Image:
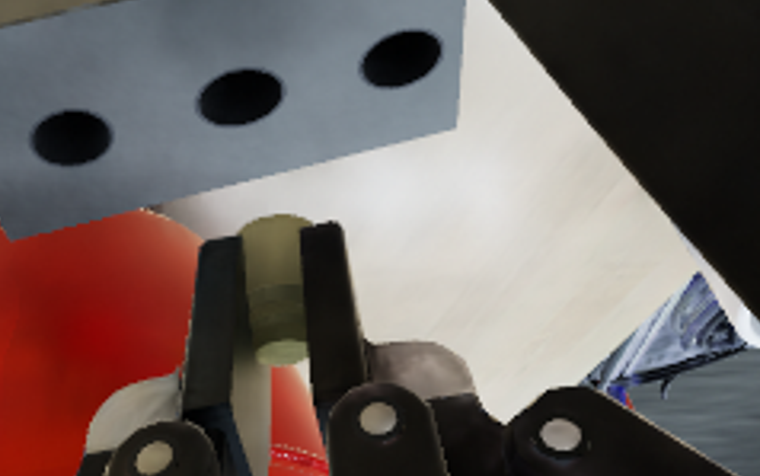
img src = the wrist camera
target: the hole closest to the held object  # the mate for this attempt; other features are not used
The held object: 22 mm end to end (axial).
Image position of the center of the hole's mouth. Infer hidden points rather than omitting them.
(240, 98)
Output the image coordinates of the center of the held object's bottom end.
(277, 234)
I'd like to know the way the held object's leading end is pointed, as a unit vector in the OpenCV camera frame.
[-0.08, -0.72, 0.69]
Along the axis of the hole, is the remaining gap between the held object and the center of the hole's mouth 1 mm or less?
No
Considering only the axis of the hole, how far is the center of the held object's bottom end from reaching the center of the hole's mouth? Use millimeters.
29.1 mm
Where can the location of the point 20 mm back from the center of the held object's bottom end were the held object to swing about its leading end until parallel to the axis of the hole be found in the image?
(308, 340)
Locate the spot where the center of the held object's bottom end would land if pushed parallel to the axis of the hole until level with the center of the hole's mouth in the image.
(241, 111)
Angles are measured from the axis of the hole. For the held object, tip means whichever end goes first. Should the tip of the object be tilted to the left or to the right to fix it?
The tip should be tilted to the left.
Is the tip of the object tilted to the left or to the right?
The tip is tilted to the right.
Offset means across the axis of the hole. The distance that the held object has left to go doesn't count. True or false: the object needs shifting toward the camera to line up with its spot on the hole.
True
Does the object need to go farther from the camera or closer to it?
Closer to the camera, by 3.1 mm.
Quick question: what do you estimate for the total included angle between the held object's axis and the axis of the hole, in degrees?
10°
